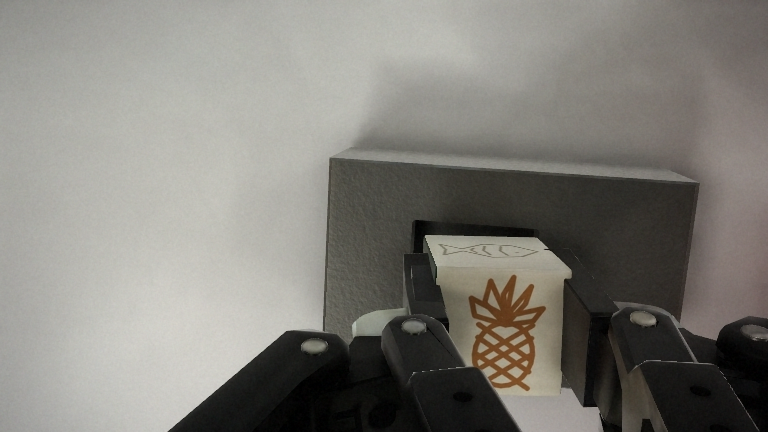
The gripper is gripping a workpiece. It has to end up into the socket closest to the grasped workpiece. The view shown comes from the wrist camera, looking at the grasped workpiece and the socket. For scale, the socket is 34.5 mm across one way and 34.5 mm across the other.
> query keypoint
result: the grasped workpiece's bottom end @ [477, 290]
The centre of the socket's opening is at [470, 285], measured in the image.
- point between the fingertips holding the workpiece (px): [484, 285]
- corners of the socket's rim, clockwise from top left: [412, 219], [539, 229], [527, 350], [404, 338]
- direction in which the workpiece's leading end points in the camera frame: [-0.04, -0.20, 0.98]
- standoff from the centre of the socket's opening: 6.5 mm
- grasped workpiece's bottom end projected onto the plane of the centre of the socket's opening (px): [477, 284]
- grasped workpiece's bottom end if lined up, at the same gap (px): [470, 292]
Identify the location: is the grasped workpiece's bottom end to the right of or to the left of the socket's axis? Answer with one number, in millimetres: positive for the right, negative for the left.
1.9
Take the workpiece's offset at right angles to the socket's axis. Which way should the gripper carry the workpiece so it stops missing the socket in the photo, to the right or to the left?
It should carry it to the left.
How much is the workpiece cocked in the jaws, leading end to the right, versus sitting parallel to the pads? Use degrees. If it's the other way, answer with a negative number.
0.0
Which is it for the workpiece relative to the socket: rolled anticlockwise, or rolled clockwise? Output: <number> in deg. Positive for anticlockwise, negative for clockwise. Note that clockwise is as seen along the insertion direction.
1.3
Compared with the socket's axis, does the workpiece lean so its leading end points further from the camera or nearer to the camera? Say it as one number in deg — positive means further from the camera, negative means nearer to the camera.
-1.5
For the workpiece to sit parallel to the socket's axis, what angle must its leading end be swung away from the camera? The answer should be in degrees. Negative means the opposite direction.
1.5
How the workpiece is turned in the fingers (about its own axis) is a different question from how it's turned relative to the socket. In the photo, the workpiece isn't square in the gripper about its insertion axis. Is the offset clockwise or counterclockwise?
Clockwise
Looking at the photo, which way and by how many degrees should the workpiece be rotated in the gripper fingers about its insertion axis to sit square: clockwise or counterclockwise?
counterclockwise, 1.9°
